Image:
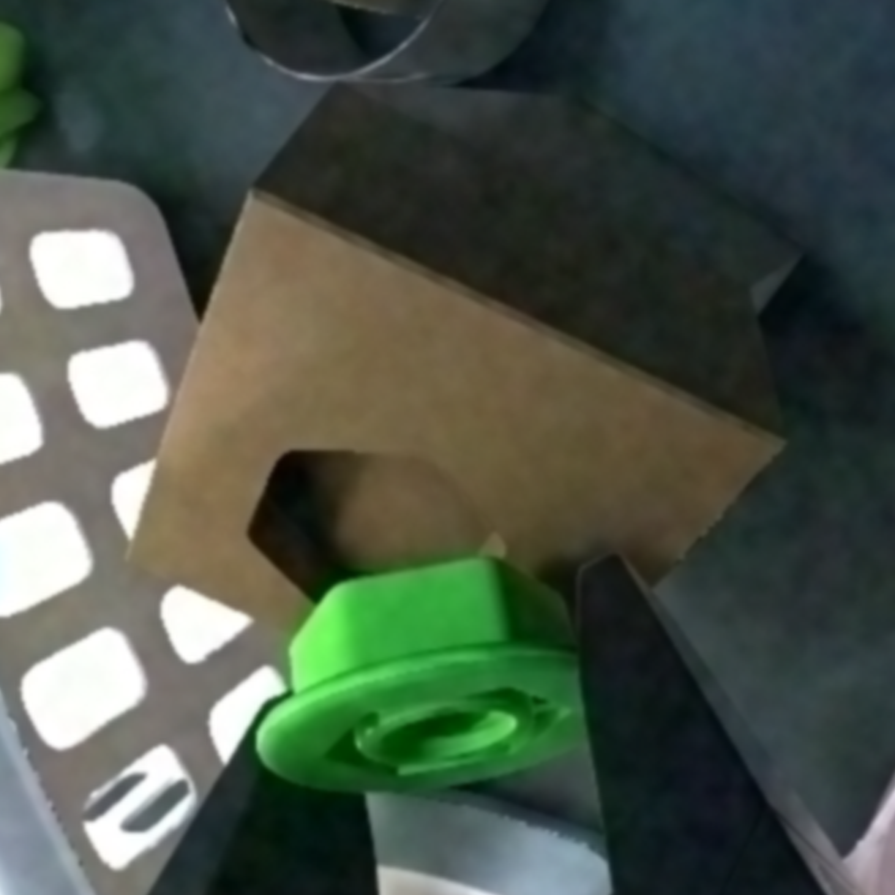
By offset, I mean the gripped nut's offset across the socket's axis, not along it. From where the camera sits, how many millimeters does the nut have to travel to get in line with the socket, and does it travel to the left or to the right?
7 mm, to the left
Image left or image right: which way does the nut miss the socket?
Image right
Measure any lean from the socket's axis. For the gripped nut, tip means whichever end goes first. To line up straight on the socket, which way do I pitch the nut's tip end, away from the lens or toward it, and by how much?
Away from the lens, 11°
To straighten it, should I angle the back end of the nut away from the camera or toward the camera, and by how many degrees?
Toward the camera, 11 degrees
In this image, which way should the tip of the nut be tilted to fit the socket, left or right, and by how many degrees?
Right, 20 degrees
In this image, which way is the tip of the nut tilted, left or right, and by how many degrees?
Left, 20 degrees
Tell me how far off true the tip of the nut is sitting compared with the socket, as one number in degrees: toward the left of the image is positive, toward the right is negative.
20°
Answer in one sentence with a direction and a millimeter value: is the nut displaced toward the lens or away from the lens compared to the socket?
It is displaced 2 mm toward the lens.
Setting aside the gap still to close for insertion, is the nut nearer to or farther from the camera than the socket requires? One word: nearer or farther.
nearer
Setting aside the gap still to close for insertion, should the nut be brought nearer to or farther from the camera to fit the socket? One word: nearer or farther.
farther
